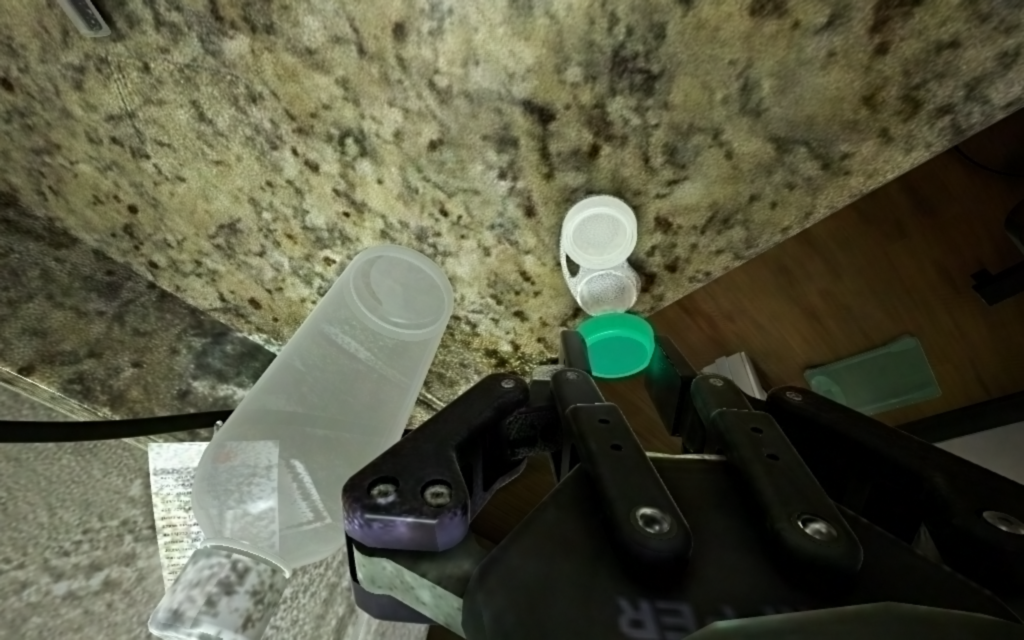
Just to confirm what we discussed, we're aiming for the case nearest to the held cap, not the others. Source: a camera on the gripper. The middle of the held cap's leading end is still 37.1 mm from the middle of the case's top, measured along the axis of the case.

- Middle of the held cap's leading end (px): (612, 339)
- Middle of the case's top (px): (606, 295)
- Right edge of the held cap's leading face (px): (653, 335)
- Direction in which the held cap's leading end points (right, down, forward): [0.05, -0.75, 0.66]
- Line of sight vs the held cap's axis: 51°
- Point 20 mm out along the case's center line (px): (607, 324)
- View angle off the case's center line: 38°
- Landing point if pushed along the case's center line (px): (609, 282)
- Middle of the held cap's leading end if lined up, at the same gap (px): (608, 352)
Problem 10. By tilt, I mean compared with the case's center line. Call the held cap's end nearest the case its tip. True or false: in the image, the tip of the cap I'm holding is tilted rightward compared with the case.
False
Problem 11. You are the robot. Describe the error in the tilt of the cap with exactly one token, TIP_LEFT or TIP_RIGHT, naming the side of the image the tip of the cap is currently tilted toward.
TIP_LEFT
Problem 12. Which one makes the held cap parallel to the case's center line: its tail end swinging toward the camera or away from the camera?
Toward
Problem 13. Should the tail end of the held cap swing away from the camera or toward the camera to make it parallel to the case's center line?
Toward
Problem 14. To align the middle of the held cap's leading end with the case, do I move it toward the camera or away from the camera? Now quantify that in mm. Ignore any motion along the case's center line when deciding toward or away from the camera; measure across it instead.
Away, 7.3 mm
